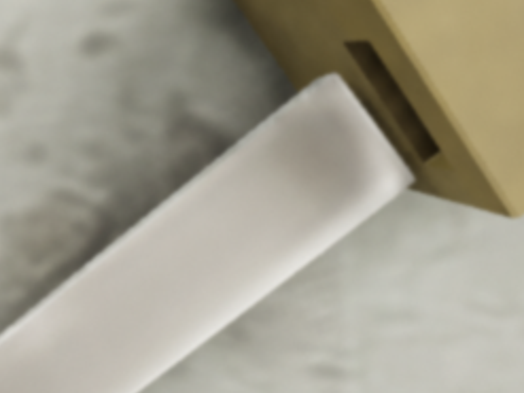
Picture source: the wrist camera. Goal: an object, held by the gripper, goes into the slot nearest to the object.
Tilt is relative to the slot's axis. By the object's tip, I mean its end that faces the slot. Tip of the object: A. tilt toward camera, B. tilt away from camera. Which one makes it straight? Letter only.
A

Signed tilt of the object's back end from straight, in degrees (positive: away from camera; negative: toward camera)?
-3°

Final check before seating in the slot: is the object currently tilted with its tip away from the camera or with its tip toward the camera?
It is tilted with its tip 3° away from the camera.

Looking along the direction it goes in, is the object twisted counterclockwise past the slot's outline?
Yes.

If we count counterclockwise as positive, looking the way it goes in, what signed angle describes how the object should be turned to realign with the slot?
-8°

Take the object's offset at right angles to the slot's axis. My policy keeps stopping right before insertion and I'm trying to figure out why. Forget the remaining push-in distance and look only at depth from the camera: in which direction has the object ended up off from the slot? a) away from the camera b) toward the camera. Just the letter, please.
a

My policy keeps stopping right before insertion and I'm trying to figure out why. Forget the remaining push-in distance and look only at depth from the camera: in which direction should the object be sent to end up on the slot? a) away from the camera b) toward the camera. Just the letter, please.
b

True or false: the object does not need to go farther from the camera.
True
